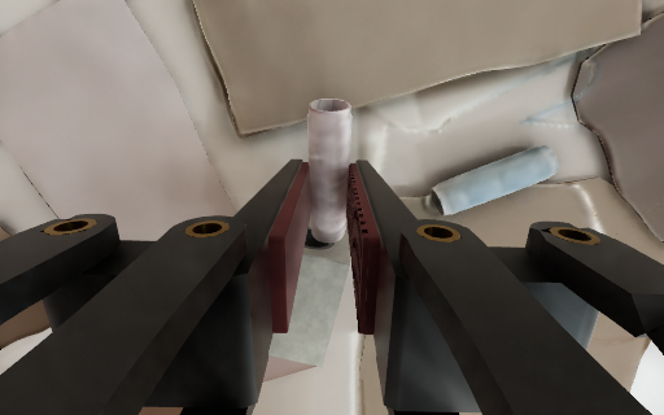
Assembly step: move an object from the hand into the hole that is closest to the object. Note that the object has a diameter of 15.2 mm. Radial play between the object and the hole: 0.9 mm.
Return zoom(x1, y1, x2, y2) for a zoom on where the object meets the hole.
zoom(240, 100, 400, 260)
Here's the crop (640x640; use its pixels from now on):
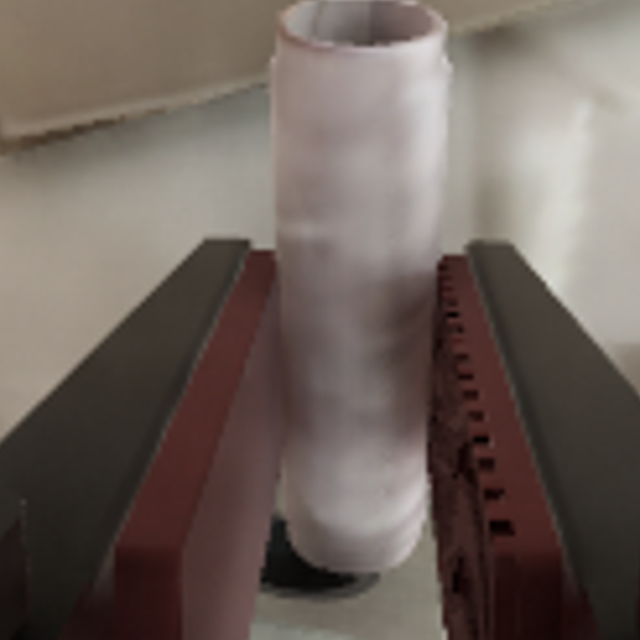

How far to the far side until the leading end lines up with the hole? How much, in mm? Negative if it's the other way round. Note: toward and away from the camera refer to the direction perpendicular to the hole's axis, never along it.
-0.4

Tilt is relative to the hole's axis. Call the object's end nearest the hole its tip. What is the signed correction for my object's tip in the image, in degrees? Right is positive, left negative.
-10°

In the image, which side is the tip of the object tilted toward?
Right

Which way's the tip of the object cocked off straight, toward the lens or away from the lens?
Away
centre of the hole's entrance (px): (286, 552)
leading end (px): (354, 531)
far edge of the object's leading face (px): (359, 491)
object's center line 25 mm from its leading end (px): (356, 330)
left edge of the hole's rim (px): (208, 534)
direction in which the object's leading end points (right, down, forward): [-0.02, 0.81, 0.58]
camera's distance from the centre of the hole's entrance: 14.1 cm
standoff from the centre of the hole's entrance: 3.9 mm
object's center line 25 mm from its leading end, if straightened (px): (407, 309)
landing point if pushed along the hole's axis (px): (346, 564)
